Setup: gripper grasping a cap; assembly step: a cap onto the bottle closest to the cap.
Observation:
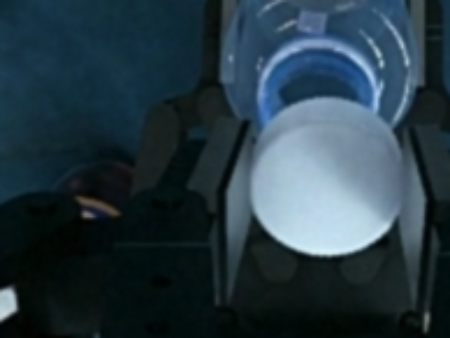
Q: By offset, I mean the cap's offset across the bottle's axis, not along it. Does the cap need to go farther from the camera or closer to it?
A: Farther from the camera, by 3.1 mm.

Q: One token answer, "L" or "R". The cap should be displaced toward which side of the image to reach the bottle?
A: L

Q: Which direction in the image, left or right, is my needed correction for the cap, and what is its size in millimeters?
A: Left, 2.9 mm

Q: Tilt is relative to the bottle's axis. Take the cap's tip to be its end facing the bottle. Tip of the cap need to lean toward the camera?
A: Yes
